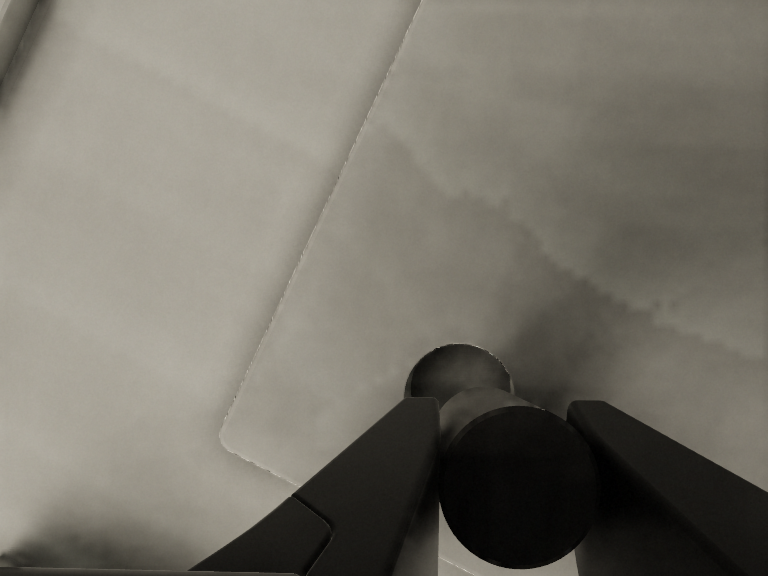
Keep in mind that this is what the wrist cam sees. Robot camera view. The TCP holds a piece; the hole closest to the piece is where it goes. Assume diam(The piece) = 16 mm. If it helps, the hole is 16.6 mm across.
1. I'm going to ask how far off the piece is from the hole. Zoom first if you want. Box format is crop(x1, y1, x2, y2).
crop(320, 236, 660, 576)
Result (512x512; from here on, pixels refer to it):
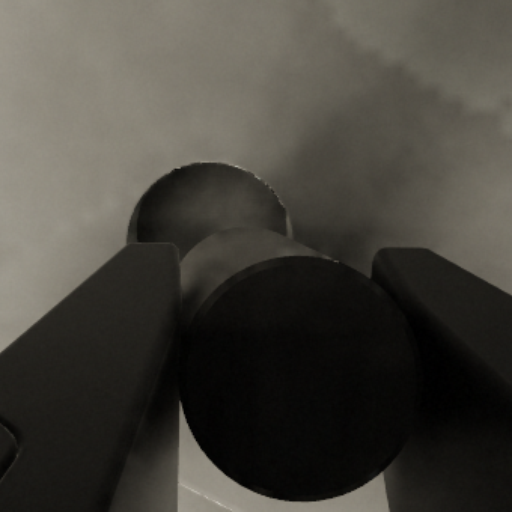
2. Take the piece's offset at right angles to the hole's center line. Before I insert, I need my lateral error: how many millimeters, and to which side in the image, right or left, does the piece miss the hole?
3.8 mm, right
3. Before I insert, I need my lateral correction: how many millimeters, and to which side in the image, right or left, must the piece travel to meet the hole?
3.8 mm, left
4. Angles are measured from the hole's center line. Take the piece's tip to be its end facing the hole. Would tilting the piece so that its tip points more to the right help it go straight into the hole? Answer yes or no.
yes
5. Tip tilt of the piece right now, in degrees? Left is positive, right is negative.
+3°
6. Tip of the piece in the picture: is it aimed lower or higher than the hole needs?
lower
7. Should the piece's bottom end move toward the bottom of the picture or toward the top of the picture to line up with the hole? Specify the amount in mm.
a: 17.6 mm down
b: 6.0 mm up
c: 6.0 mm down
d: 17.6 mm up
b
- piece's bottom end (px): [247, 305]
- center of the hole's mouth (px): [209, 244]
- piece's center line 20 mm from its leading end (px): [263, 328]
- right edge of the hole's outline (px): [293, 245]
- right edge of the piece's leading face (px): [326, 306]
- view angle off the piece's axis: 7°
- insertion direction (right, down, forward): [0.10, 0.00, 1.00]
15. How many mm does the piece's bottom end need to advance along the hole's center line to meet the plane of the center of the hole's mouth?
Unclear from nearly end-on: roughly 0 to 6 mm. A side view would settle it.
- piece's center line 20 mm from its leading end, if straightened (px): [250, 343]
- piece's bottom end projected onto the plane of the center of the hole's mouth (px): [246, 304]
